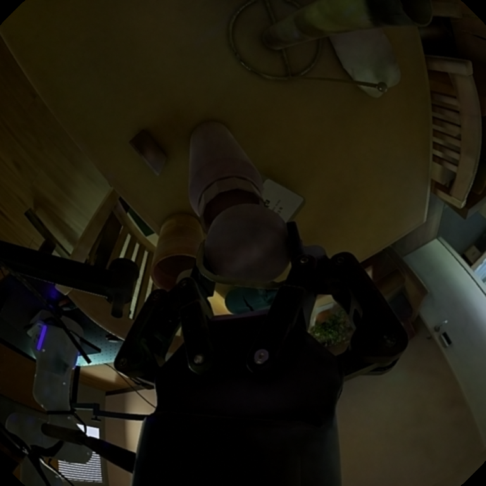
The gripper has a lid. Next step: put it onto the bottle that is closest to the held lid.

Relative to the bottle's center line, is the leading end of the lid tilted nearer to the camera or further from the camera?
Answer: Further

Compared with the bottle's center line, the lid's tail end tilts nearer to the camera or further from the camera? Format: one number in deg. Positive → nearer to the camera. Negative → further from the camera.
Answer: 9
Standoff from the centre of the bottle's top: 2.1 cm
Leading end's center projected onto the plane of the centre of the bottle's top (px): (243, 224)
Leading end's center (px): (249, 240)
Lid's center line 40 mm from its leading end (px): (246, 279)
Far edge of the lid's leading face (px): (257, 270)

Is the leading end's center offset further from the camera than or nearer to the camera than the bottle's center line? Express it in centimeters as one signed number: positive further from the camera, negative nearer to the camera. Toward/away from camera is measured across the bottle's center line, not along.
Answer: 0.9
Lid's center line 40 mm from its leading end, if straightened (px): (263, 282)
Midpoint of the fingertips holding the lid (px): (250, 237)
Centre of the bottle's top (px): (234, 217)
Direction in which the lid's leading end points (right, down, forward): [0.06, -0.57, 0.82]
